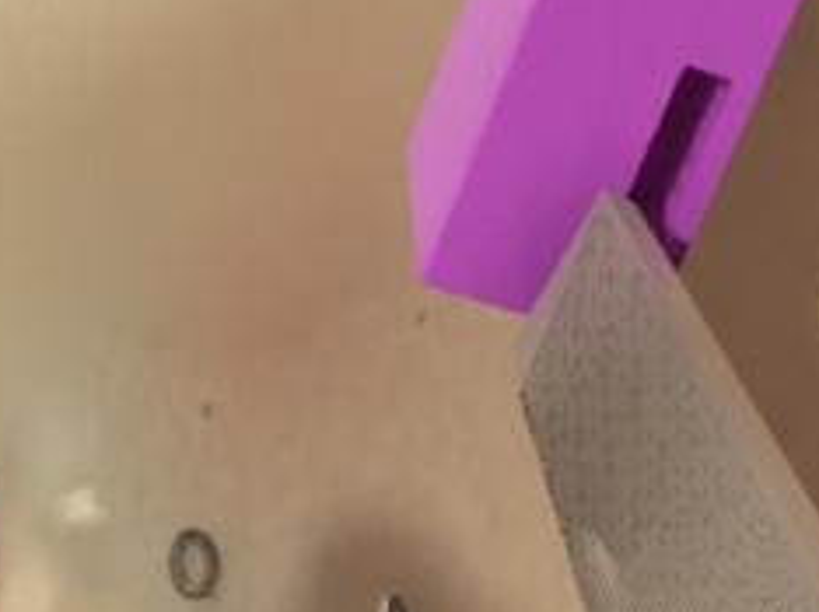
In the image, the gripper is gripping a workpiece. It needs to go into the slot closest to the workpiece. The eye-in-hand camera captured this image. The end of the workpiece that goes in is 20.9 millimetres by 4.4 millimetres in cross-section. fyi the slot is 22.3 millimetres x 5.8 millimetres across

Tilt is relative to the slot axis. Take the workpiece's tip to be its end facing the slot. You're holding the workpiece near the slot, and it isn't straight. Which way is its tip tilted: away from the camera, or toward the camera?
away
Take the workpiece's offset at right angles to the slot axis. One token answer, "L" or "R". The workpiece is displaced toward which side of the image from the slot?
L
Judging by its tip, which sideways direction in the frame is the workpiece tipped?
Left
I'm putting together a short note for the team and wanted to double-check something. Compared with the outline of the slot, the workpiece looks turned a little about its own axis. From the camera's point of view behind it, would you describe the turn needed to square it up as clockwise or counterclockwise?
Counterclockwise
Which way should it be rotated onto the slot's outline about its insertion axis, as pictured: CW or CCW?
CCW
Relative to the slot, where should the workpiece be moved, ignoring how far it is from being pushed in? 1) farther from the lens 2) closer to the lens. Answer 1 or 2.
2
